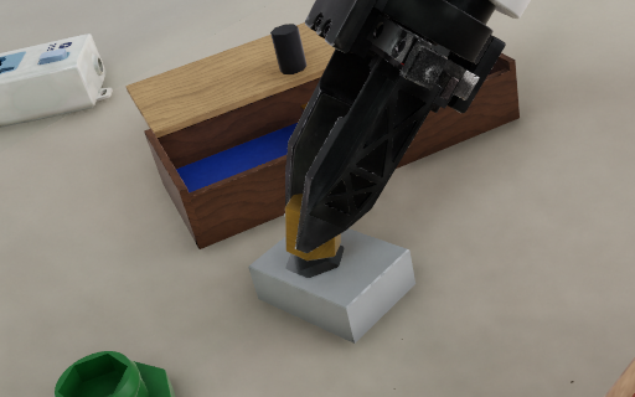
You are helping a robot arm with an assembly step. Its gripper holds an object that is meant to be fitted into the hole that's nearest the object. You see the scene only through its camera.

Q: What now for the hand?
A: Tilt the object's rear end 12° left and 6° toward the camera, pivoting on its leading end. Then push it straight in.

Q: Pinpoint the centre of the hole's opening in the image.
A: x=315, y=257

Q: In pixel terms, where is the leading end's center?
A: x=313, y=248

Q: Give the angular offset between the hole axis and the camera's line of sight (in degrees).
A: 54

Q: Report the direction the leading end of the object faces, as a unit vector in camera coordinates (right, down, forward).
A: [0.00, 0.90, 0.43]

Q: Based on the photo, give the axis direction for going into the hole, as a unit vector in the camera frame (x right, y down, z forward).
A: [0.20, 0.82, 0.54]

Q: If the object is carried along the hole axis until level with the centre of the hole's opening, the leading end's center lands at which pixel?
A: x=315, y=257
